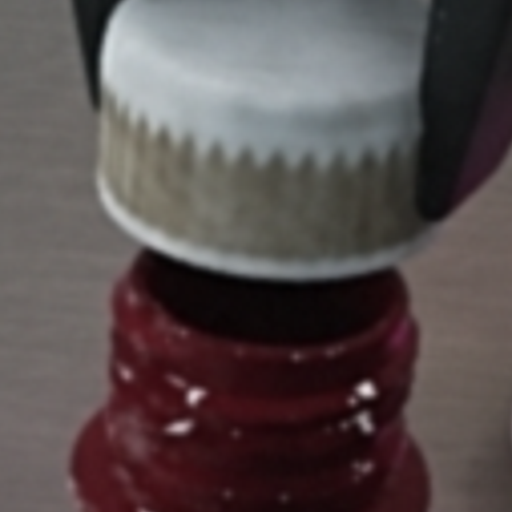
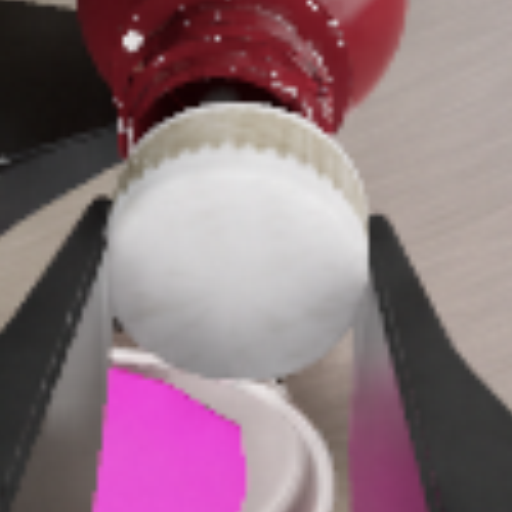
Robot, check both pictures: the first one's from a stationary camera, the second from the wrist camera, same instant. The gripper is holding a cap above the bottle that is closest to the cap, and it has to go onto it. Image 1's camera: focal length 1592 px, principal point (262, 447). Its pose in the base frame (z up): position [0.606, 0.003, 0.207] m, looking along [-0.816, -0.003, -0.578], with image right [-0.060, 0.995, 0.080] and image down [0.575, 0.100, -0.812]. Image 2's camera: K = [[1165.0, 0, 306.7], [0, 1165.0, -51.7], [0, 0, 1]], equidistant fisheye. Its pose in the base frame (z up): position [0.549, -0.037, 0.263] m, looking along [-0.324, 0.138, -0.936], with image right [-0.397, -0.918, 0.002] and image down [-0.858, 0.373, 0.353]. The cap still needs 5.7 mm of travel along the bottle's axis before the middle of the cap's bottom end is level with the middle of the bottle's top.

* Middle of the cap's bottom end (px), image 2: (239, 213)
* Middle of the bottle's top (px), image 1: (270, 279)

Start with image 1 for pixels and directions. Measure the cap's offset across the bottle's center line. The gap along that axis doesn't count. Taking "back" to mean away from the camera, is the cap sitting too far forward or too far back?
too far back

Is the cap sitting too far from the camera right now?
Yes
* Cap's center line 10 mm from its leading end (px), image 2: (235, 260)
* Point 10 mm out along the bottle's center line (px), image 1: (280, 172)
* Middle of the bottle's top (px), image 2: (221, 155)
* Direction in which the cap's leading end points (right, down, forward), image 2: [0.00, -0.33, 0.94]

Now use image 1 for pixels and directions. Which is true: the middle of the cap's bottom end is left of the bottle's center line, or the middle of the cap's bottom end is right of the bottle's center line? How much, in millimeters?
0.3 mm left

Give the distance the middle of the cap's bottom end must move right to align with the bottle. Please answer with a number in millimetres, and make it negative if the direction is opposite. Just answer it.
0.3
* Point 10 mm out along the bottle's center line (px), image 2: (215, 199)
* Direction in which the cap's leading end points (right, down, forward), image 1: [-0.07, 0.80, 0.60]

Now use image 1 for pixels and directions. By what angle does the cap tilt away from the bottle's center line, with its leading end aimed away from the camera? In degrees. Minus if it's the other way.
1.4

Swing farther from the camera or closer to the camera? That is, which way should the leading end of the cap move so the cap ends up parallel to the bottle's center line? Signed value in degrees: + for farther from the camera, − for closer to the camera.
-1.4
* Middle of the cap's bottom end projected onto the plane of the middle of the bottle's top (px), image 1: (269, 249)
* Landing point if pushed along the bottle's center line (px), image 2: (242, 187)
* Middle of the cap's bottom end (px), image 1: (275, 190)
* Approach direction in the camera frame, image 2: [0.00, -0.35, 0.94]
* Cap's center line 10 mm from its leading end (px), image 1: (284, 82)

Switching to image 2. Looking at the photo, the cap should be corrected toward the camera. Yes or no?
Yes

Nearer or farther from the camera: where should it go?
nearer

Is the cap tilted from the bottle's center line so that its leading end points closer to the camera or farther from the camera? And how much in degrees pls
1.4° farther
